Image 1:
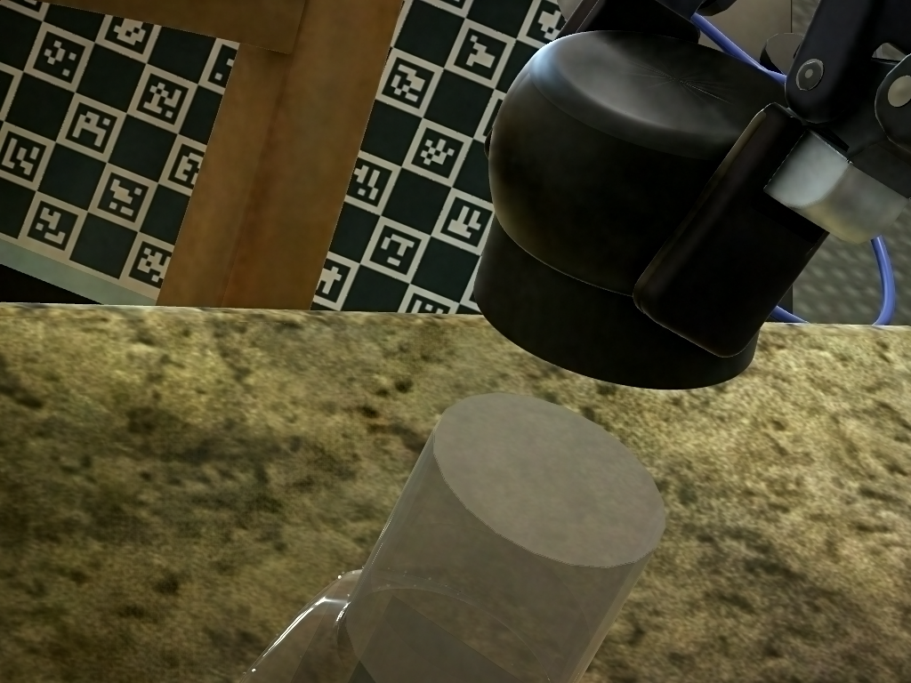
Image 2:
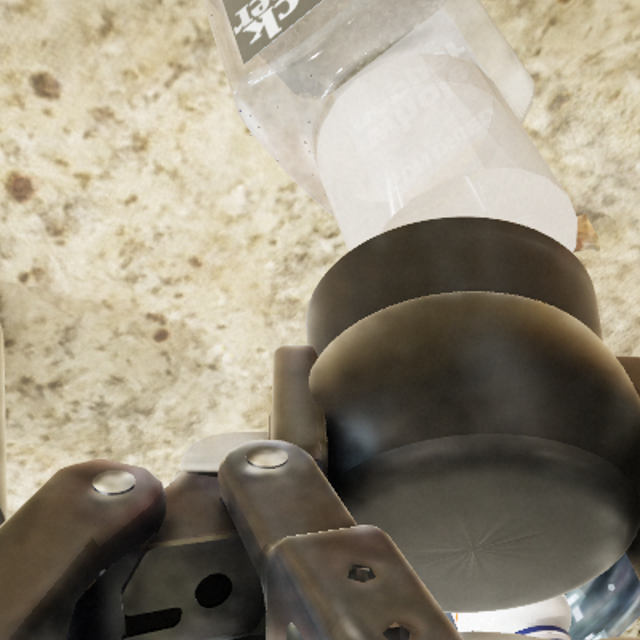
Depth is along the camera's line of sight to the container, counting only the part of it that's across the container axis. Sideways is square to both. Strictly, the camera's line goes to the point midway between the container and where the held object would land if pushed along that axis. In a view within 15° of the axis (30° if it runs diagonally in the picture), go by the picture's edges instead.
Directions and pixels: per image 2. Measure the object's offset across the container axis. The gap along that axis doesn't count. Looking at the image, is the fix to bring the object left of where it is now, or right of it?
The fix is to bring it right.
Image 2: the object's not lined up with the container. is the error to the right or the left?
to the left
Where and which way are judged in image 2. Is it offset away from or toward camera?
Toward
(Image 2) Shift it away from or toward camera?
Away
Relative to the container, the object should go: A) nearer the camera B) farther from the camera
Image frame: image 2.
B
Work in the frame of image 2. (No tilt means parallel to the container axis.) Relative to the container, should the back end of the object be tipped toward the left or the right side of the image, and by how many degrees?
Toward the right side, 13 degrees
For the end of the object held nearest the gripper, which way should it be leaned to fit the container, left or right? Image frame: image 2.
right
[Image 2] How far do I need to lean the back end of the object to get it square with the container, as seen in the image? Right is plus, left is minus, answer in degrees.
13°
